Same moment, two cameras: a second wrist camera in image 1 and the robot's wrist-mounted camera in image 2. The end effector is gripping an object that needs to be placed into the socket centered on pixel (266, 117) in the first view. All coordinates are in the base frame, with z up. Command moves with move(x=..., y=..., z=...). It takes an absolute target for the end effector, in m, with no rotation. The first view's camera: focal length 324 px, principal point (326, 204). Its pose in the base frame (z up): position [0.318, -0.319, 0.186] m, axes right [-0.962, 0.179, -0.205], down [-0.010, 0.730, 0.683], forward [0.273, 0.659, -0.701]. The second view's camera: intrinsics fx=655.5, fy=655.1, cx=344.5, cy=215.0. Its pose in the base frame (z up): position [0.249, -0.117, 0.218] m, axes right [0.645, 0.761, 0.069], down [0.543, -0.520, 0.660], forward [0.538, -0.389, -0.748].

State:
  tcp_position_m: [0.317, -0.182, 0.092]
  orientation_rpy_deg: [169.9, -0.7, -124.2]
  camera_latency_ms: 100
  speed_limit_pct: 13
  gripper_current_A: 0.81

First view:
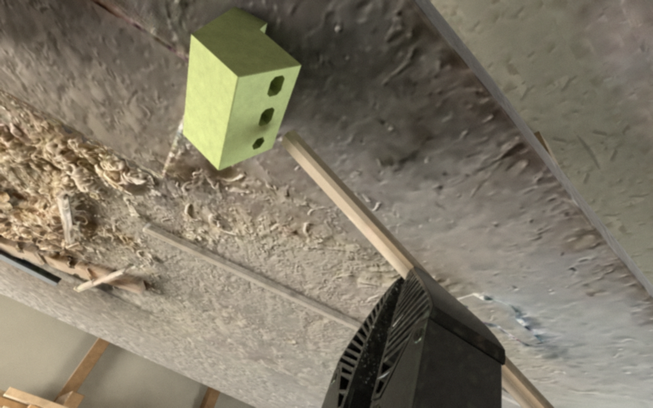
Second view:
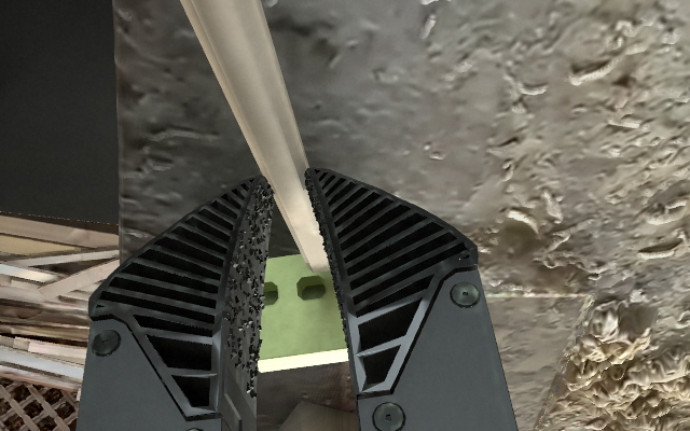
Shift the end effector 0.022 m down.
move(x=0.317, y=-0.182, z=0.070)
